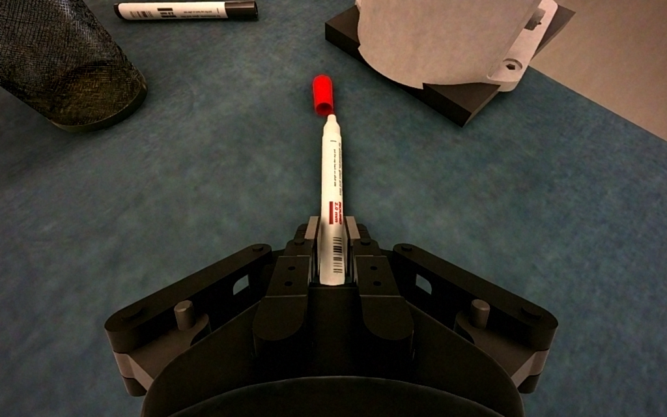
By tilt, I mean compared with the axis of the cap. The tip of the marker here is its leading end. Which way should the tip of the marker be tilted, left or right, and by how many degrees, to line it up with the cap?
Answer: Left, 4 degrees
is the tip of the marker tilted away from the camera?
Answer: no
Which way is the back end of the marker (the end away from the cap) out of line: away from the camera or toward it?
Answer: Away from the camera
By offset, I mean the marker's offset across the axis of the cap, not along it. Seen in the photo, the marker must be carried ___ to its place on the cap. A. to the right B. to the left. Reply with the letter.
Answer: B
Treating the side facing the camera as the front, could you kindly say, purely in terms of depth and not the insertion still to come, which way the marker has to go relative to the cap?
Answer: Toward the back
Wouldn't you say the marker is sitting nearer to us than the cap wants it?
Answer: Yes
